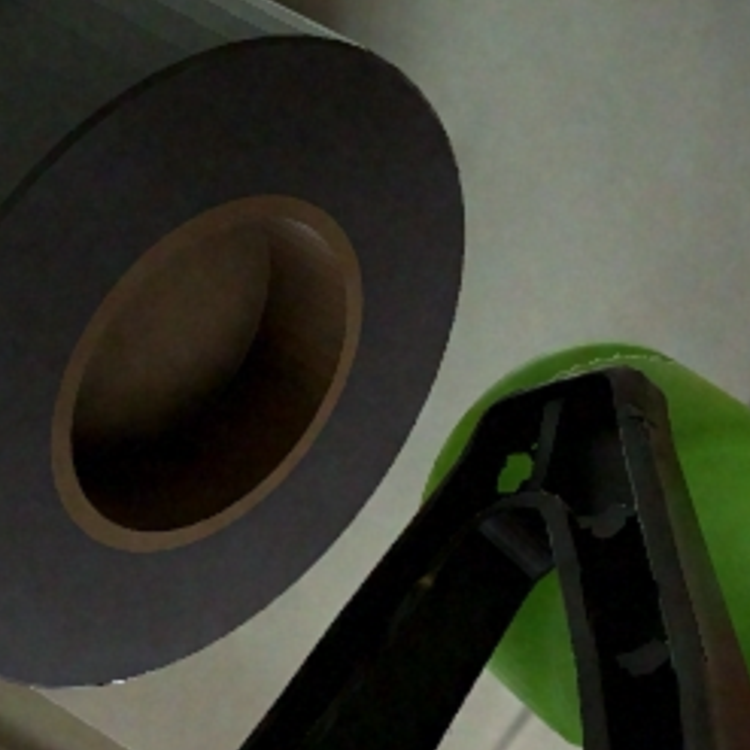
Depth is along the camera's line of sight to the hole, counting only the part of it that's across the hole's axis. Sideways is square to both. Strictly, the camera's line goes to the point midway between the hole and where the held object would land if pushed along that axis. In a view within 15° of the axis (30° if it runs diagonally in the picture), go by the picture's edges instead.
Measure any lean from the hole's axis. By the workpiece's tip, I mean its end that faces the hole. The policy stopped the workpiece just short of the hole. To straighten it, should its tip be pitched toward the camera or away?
Its tip should be pitched toward the camera.
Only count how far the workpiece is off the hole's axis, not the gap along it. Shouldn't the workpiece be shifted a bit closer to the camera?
Yes
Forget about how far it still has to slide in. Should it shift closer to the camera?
Yes
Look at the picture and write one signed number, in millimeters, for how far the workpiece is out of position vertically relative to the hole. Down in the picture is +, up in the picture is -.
-7.6 mm
